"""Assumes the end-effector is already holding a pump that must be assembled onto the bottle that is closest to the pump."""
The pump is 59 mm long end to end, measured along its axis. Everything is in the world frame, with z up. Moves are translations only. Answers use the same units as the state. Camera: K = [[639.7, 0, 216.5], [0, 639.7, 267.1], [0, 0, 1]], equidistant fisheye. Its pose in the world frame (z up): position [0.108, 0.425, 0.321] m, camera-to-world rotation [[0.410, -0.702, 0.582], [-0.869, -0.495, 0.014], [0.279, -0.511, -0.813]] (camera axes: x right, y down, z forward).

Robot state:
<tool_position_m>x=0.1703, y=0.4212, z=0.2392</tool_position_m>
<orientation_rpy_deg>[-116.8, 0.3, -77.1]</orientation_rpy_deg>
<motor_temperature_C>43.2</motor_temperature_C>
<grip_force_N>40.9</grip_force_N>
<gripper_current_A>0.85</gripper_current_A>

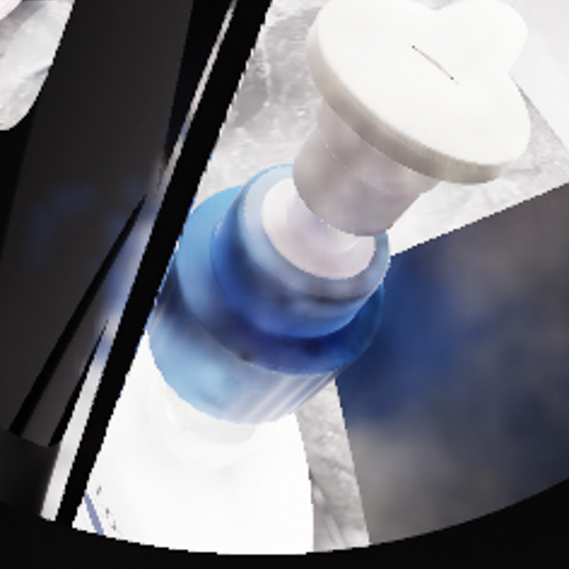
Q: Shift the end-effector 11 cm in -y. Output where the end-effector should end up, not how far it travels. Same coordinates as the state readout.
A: x=0.1703, y=0.3112, z=0.2392
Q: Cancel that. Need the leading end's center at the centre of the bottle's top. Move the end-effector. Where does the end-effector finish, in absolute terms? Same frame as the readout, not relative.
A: x=0.1754, y=0.4168, z=0.2095
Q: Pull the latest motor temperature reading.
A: 43.2 C
